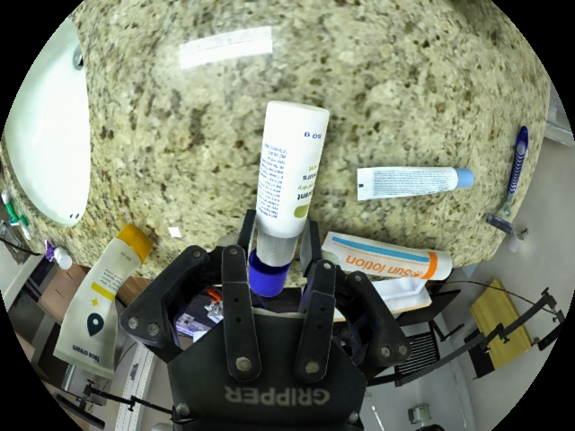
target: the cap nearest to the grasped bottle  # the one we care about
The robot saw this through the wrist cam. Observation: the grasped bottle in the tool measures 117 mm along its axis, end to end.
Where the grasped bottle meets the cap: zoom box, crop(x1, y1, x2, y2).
crop(170, 130, 380, 340)
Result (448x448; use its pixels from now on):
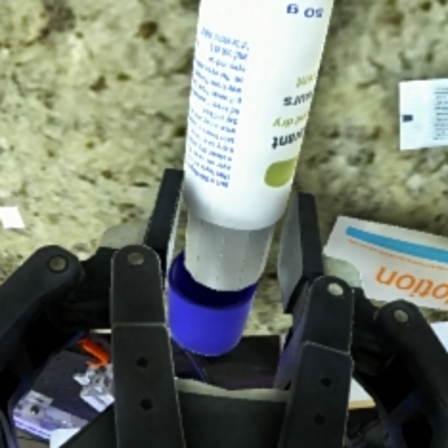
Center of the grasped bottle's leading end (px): [224, 259]
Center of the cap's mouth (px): [213, 274]
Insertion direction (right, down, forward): [-0.16, 0.81, 0.56]
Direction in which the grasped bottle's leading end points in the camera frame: [-0.15, 0.80, 0.58]
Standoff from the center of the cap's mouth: 7.2 mm
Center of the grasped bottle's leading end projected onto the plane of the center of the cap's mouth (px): [222, 272]
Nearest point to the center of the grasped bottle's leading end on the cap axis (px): [215, 262]
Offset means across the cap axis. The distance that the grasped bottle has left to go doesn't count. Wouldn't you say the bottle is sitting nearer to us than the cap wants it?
No
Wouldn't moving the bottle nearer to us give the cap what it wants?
Yes
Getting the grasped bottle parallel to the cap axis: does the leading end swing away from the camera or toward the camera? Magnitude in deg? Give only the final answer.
Toward, 1 deg
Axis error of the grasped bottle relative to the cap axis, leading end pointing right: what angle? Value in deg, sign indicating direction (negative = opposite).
0
